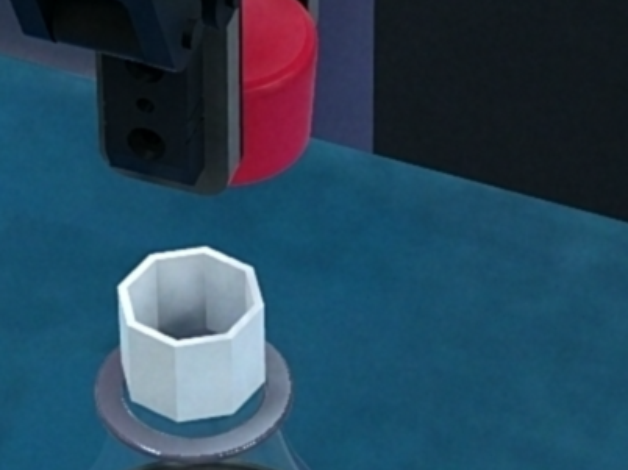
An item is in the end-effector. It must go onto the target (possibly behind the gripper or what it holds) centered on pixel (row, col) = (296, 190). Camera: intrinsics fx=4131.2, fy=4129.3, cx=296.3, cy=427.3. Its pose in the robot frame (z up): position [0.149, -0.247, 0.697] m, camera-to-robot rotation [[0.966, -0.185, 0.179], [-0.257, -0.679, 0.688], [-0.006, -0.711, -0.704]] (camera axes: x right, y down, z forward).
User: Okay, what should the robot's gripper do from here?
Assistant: Swing the item's top 4° to the left, pivoting on its leading end. Shift the item 5.4 mm to the left and 6.5 mm nearer to the camera. Then slide it straight on.
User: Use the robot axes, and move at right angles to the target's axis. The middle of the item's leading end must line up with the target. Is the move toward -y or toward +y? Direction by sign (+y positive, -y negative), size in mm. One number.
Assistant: -5.1
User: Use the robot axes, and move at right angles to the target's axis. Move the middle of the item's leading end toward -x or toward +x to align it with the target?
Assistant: -x
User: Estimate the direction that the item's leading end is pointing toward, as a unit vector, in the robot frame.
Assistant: [-0.06, 0.04, -1.00]
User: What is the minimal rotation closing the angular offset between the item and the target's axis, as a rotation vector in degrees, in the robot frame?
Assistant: [-2, -3, 0]
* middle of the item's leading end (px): (218, 122)
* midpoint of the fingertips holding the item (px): (210, 71)
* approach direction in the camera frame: [0.01, 0.71, 0.70]
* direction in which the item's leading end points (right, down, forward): [-0.06, 0.69, 0.72]
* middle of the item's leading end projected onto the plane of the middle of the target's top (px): (222, 268)
